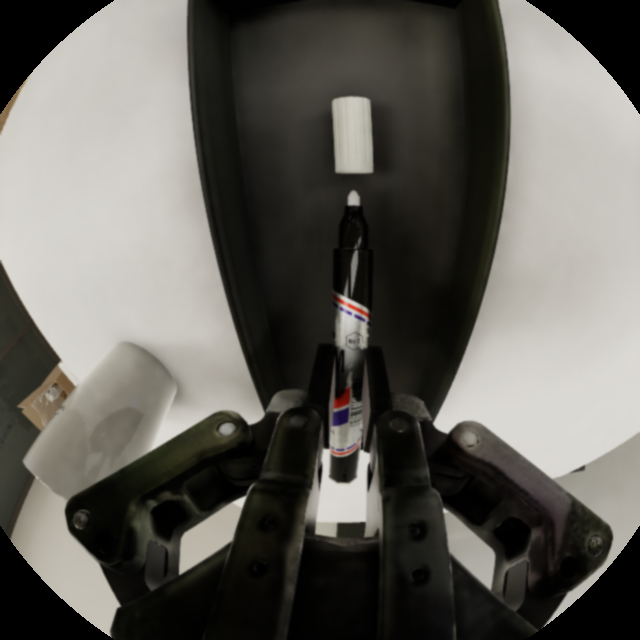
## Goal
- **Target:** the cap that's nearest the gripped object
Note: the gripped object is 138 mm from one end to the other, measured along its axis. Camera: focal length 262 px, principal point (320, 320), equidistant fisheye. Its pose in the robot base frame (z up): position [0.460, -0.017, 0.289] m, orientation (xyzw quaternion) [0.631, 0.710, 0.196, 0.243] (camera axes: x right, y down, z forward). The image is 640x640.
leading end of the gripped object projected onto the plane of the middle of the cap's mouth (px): (353, 173)
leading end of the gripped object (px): (353, 190)
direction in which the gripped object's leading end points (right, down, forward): [-0.01, -0.95, -0.30]
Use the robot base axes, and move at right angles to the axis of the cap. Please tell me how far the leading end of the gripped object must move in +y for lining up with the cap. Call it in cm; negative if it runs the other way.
0.05
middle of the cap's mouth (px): (354, 172)
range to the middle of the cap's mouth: 9.9 cm
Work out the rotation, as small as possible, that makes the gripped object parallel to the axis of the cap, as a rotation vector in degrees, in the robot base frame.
[-3, 18, 1]
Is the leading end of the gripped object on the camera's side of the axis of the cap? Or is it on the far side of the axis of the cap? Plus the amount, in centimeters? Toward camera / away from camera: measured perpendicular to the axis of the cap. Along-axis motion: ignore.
Unclear from this view: somewhere between 2.20 cm to the camera's side and 0.30 cm to the far side. A closer look or another angle would help.
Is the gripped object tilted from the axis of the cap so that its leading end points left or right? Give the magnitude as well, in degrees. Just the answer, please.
right, 1.0 deg
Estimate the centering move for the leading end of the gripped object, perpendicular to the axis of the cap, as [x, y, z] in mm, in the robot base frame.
[-0.1, 0.5, -3.7]
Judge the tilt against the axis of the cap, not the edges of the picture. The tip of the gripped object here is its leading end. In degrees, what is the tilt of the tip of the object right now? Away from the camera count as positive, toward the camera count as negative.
+18.3°
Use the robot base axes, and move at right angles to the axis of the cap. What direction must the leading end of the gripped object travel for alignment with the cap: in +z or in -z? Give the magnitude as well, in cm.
Hard to tell from this view: somewhere between 2.00 cm -z and 0.30 cm +z. A closer look or another angle would help.
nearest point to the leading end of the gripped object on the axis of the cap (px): (354, 189)
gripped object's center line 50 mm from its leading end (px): (351, 325)
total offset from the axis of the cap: 0.37 cm
